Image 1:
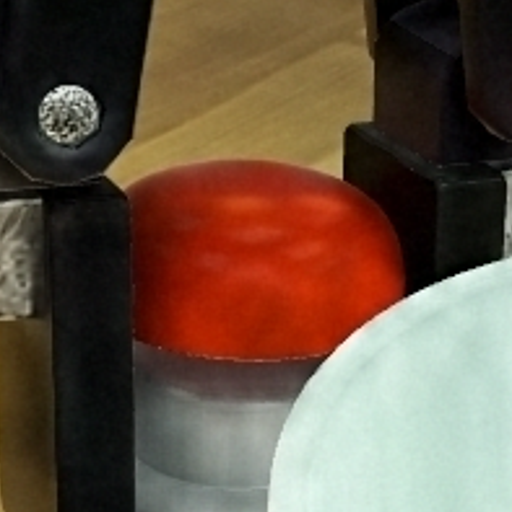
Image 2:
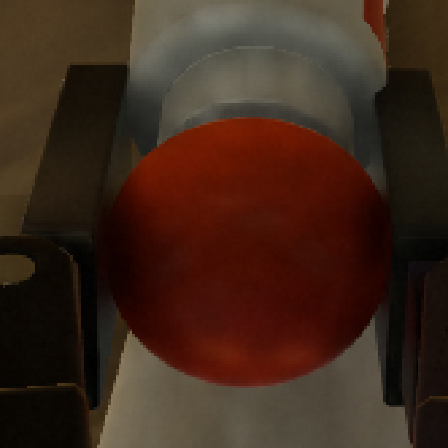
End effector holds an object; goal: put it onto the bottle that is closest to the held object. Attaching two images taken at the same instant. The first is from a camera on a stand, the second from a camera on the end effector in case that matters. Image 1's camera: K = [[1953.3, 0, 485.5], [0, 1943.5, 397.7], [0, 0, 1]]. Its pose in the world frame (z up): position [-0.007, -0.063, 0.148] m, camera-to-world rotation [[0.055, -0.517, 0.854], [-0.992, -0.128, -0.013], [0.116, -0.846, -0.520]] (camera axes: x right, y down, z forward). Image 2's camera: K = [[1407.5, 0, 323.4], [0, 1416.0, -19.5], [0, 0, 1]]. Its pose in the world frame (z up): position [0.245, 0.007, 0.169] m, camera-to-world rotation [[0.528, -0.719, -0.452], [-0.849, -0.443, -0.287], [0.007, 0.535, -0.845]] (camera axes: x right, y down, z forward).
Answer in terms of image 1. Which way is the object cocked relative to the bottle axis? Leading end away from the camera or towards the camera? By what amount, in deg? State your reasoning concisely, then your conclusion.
Leading end at (245, 301)
10 mm back along its center line: (248, 200)
If it were straight, that would be at (251, 206)
The difference has a component of 6.3 px away from the camera
At about 4.82 px/mm, that's 6.3 / 4.82 = 1.3 mm
Its rear end leans asin(1.3 / 10) = 7° that way, so its leading end points towards the camera
=> 7° towards
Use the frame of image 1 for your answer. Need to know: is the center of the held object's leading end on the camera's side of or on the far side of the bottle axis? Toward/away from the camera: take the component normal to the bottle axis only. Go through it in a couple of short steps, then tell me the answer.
Image 1: leading end at (245, 301), bottle at (236, 342)
Image 2: leading end at (249, 236), bottle at (254, 181)
Let g be the gap along the axis, d the offset away from image 1's camera, and s the offset to the right in image 1
s ≈ 0.6 mm
In image 1 it looks 4.0 mm out along the axis: 0.86 g + 0.51 d = 4.0
In image 2 it looks 5.7 mm out along the axis: 0.65 g - 0.71 d + 0.26 s = 5.7
Solving: g = 6.0 mm, d = -2.3 mm
=> Camera's side
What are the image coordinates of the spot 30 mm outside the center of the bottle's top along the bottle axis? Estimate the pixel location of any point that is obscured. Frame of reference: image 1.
(253, 53)
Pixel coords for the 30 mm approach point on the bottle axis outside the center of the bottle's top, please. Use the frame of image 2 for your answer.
(242, 398)
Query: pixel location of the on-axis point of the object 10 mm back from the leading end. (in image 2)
(248, 294)
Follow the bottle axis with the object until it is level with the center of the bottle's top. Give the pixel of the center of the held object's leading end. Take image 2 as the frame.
(251, 198)
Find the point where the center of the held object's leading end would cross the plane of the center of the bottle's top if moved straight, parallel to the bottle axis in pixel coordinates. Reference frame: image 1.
(242, 355)
